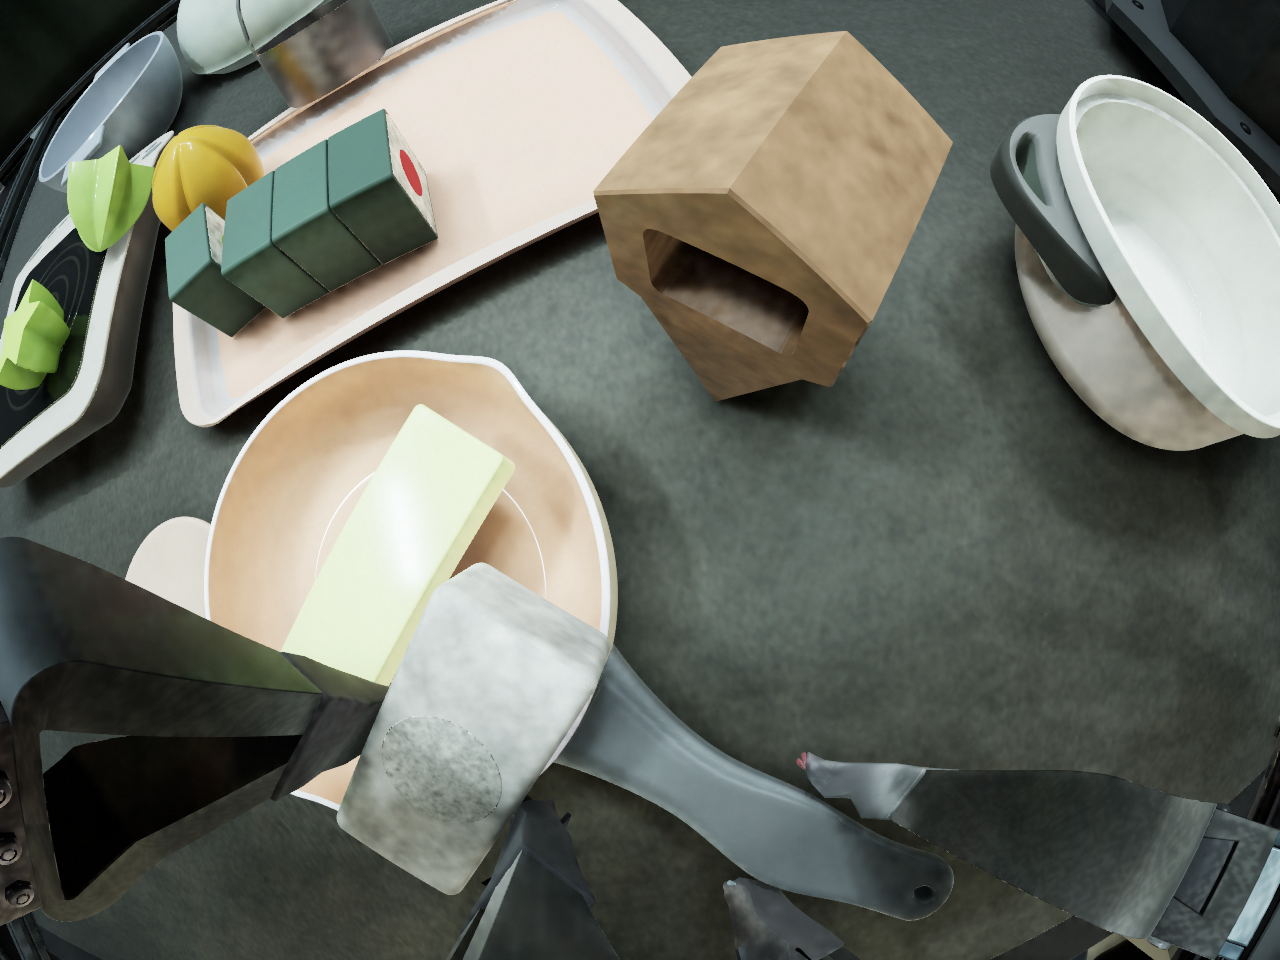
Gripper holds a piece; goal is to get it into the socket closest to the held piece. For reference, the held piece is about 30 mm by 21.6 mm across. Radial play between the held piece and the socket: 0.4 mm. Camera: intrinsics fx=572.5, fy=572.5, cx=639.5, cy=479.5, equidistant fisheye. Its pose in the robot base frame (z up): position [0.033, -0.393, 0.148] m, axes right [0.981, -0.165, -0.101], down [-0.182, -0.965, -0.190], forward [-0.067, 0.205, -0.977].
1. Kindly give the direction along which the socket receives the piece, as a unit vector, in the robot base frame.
[0.65, 0.76, 0.00]

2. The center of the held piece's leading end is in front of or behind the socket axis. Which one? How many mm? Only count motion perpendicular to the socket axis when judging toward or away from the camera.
behind, 4.5 mm

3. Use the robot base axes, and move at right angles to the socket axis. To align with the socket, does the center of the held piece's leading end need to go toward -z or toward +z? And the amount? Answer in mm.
+z, 4.7 mm

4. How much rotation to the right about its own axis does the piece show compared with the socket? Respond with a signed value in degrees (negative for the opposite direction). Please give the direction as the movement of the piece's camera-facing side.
9.1

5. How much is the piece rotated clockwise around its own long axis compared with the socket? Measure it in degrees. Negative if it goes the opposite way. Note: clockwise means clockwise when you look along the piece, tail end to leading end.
9.1

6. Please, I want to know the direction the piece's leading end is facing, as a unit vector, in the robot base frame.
[0.65, 0.73, 0.21]

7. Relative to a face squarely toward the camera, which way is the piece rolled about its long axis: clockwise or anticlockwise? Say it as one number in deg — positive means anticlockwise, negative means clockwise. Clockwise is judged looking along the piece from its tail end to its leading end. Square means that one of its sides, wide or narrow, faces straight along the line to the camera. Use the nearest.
4.4

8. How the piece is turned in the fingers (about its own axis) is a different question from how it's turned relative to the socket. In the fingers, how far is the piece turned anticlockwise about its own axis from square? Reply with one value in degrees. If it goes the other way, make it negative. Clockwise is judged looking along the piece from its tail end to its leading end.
-9.2

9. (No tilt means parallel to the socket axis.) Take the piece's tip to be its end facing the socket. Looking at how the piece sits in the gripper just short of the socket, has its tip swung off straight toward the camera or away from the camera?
Its tip has swung 12.3° toward the camera.

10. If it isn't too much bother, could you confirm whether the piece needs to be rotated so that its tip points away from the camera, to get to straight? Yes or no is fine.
Yes
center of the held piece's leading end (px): x=533, y=612
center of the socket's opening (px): x=722, y=294
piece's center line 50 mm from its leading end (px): x=429, y=800
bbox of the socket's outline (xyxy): [640, 223, 812, 359]
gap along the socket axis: 63.4 mm
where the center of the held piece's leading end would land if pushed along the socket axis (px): x=721, y=306
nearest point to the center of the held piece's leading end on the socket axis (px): x=524, y=612
